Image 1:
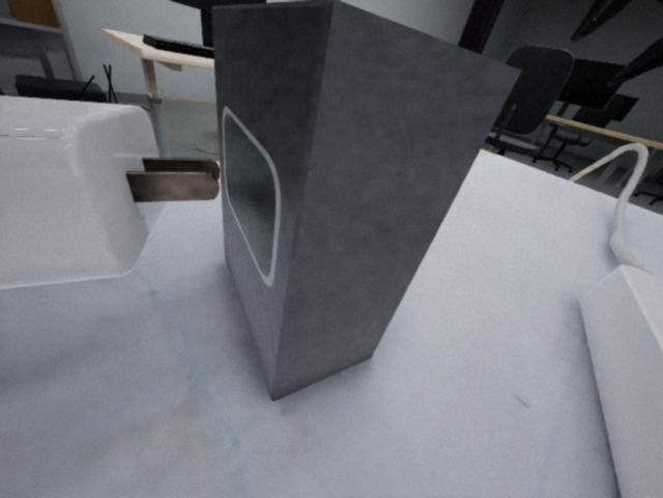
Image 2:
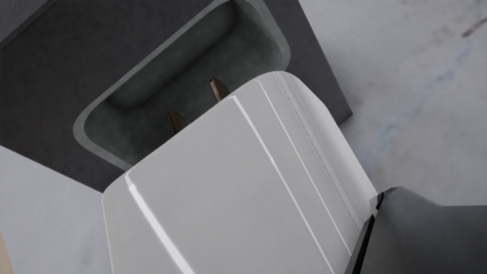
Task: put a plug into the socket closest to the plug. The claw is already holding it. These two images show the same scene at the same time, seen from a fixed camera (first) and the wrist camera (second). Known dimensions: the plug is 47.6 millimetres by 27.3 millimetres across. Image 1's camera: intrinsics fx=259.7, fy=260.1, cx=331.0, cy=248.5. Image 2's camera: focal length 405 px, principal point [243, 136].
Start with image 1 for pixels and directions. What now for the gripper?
Swing the plug's rear end 11 degrees towards the camera, pivoting on its leading end. Roll it 8 degrees clockwise, as seen from its rear end. Shift the plug 2.7 mm down in the image and 2.9 mm away from the camera. Then push it straight in.
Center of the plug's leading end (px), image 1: [219, 178]
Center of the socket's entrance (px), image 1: [243, 188]
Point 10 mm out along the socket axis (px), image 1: [203, 189]
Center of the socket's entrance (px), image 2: [189, 93]
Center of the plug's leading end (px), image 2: [195, 97]
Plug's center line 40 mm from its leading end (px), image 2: [253, 260]
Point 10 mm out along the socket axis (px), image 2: [204, 119]
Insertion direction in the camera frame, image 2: [-0.44, -0.65, 0.62]
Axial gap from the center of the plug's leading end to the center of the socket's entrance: 6.2 mm
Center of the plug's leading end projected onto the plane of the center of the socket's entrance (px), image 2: [186, 81]
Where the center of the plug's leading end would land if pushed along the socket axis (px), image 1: [245, 177]
